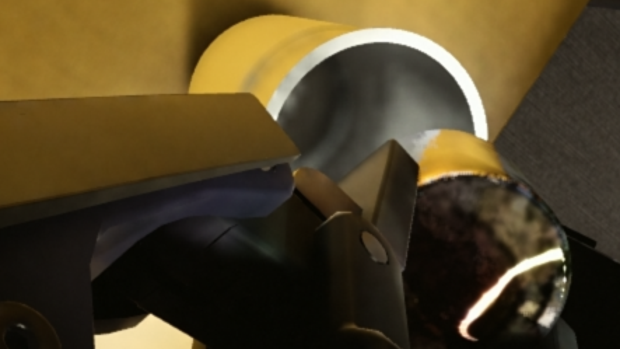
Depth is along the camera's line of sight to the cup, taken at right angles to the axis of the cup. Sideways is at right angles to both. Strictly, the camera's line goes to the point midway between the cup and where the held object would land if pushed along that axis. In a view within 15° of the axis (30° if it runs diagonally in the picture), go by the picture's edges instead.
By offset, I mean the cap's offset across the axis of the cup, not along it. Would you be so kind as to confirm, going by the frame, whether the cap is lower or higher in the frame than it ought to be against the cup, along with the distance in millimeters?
Lower, 6 mm

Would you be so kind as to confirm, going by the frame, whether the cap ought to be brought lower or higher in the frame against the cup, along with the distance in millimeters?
Higher, 6 mm

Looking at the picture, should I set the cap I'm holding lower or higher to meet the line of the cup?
higher

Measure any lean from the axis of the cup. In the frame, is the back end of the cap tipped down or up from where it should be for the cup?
down

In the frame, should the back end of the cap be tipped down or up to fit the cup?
up

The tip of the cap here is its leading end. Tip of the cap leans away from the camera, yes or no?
Yes
